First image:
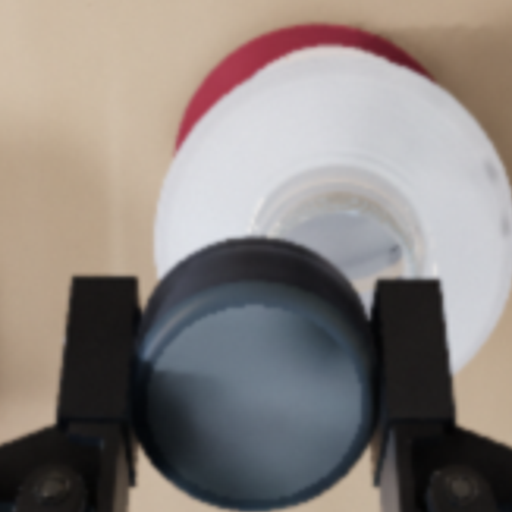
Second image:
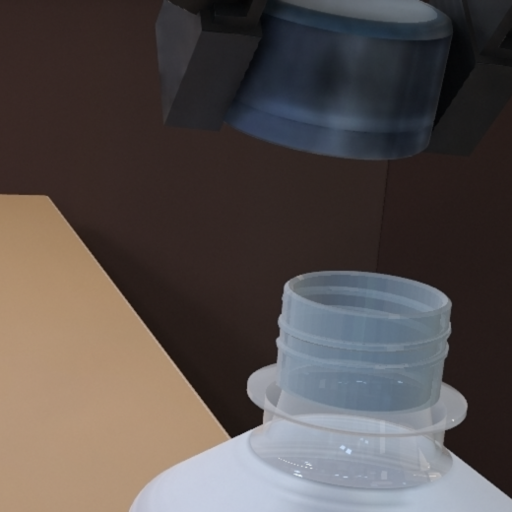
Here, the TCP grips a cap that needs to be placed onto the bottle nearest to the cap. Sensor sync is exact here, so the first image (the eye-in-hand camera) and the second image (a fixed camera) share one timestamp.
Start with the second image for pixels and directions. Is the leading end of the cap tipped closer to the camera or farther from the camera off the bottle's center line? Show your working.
Leading end at (318, 124)
10 mm back along its center line: (332, 53)
If it were straight, that would be at (325, 51)
The difference has a component of 0.8 px closer to the camera
At about 0.73 px/mm, that's 0.8 / 0.73 = 1.1 mm
Its tail end leans asin(1.1 / 10) = 6° that way, so its leading end points farther from the camera
So: Farther
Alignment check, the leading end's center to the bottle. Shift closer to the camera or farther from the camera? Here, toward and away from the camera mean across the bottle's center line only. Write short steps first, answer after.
The second image: leading end at (318, 124), bottle at (367, 291)
The first image: leading end at (254, 346), bottle at (338, 284)
Let g be the gap along the axis, d the offset away from the second image's camera, and s the offset to the right in the second image
s ≈ -9.5 mm
In the second image it looks 22.4 mm out along the axis: 0.97 g + 0.25 d + 0.01 s = 22.4
In the first image it looks 7.3 mm out along the axis: 0.21 g - 0.88 d + 0.42 s = 7.3
Solving: g = 25.0 mm, d = -6.9 mm
So: Farther
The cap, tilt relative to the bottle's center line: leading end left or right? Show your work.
Leading end at (318, 124)
10 mm back along its center line: (332, 53)
If it were straight, that would be at (325, 51)
The difference has a component of 7.6 px right
At about 7.36 px/mm, that's 7.6 / 7.36 = 1.0 mm
Its tail end leans asin(1.0 / 10) = 6° that way, so its leading end points left
So: Left
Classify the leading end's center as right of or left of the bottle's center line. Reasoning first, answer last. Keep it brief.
Leading end at (318, 124), bottle at (367, 291)
Gap along the axis ≈ 25.0 mm
Pushed straight on, it lands at (301, 296)
Its miss has a component of 65.5 px left
Scale that way ≈ 6.91 px/mm
Offset = 65.5 / 6.91 = 9.5 mm
So: Left
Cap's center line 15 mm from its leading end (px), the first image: (254, 396)
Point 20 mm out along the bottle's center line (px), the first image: (340, 316)
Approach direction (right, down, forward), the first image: [0.04, -0.18, 0.98]
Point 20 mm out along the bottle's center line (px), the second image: (382, 157)
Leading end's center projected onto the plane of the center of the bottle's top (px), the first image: (263, 303)
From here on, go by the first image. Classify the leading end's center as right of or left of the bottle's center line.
Left
